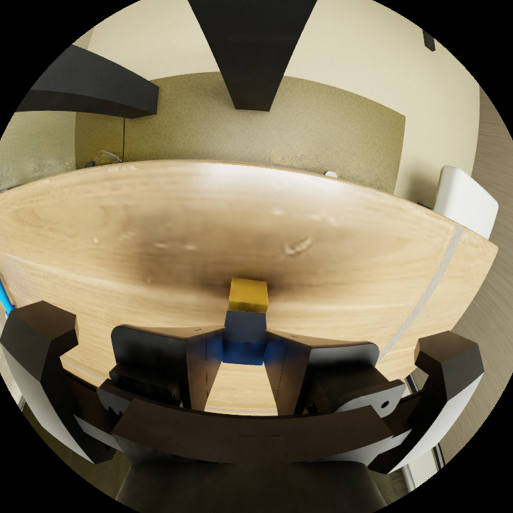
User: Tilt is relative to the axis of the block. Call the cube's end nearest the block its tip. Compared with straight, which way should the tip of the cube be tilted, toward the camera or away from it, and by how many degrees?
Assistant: Toward the camera, 4°
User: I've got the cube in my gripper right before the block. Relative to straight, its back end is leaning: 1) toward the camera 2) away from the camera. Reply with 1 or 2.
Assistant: 1
